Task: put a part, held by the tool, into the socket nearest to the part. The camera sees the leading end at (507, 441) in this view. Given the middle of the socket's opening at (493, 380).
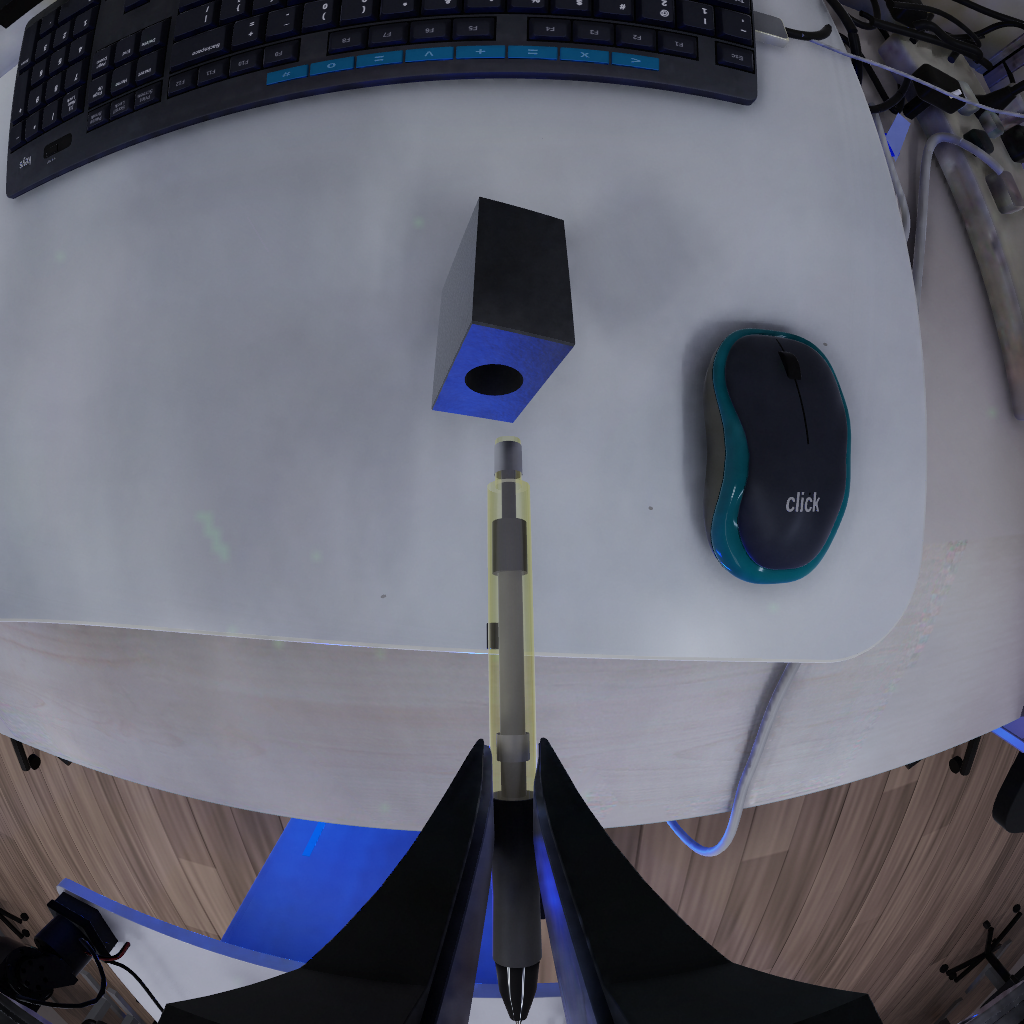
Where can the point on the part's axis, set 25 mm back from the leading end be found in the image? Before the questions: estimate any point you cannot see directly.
(509, 546)
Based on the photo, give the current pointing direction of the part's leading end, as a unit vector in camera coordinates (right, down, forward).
[-0.02, -0.95, 0.31]
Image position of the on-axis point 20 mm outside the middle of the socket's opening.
(492, 459)
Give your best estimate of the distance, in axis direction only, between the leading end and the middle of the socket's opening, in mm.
12.6 mm
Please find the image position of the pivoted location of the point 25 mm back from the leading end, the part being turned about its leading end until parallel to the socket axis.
(507, 546)
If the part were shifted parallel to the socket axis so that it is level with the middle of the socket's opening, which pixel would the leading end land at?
(507, 395)
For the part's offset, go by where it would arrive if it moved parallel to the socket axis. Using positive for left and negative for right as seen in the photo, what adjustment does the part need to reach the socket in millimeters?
+3.3 mm
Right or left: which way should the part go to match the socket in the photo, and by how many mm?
Left, 3.3 mm
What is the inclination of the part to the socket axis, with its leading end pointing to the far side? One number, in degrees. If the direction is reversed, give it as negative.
0.0
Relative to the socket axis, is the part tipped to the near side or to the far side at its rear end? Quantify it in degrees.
0.0 degrees
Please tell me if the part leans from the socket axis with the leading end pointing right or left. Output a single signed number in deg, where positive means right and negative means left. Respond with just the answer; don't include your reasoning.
-0.9
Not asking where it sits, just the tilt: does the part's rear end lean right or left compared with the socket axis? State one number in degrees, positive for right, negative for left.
0.9
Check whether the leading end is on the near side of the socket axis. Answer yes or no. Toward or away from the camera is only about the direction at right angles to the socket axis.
No
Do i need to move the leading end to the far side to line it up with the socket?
No
